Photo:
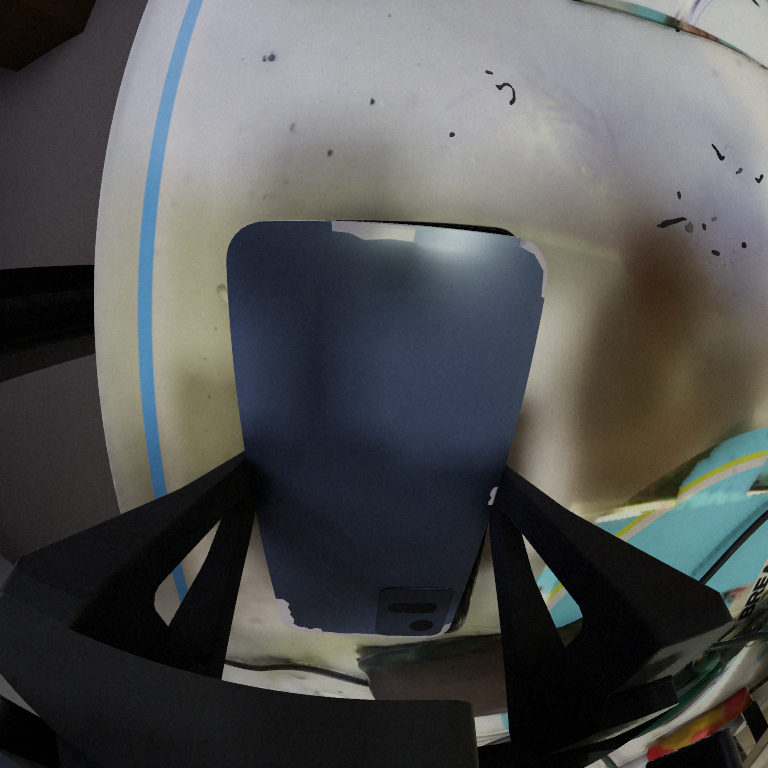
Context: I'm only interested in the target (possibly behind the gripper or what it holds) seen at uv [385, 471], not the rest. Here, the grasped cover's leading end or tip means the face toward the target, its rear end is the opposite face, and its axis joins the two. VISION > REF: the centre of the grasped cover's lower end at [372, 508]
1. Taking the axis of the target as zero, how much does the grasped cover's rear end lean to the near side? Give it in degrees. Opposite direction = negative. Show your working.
If it were straight, the grasped cover would be seen about 34° from end-on
It's seen about 44° from end-on
Its rear end leans 44 - 34 = 10° to the far side, so its leading end points to the near side
Answer: -10

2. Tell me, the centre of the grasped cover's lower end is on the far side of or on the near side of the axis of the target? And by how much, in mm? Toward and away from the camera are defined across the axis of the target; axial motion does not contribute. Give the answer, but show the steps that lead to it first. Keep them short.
Leading end at [372, 508], target at [385, 471]
Gap along the axis ≈ 23.6 mm
Pushed straight on, it lands at [383, 472]
Its miss has a component of 1.5 px to the far side
Scale that way ≈ 2.51 px/mm
Offset = 1.5 / 2.51 = 0.6 mm
Answer: Far side, 0.6 mm

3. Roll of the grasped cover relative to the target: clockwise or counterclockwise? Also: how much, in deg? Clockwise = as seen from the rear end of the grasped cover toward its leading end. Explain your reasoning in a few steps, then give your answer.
Across its leading end, its midline runs from [254, 498] to [490, 510]
Matched to the target, that would run from [254, 500] to [491, 507]
So it's rolled about 2° clockwise
Answer: Clockwise, 2°

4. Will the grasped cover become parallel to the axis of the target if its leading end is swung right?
Yes

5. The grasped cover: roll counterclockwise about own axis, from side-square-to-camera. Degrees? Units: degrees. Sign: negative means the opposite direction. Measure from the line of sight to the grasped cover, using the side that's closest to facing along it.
-1
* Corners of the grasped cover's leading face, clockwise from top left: [226, 221], [551, 242], [447, 631], [283, 623]
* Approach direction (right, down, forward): [0.13, -0.25, 0.96]
